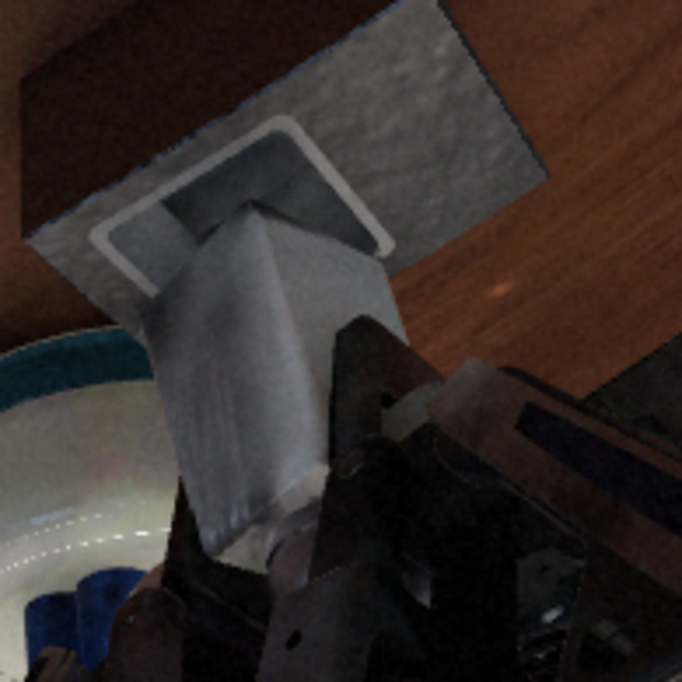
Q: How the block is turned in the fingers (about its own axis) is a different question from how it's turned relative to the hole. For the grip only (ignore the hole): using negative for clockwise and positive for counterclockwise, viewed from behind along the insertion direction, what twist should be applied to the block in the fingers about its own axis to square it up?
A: -6°
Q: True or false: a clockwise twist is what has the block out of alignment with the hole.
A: False
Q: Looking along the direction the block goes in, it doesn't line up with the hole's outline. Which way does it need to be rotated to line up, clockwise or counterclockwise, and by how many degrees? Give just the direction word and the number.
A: clockwise 19
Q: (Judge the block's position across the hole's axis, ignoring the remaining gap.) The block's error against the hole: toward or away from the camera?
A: Away
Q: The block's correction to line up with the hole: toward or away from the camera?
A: Toward
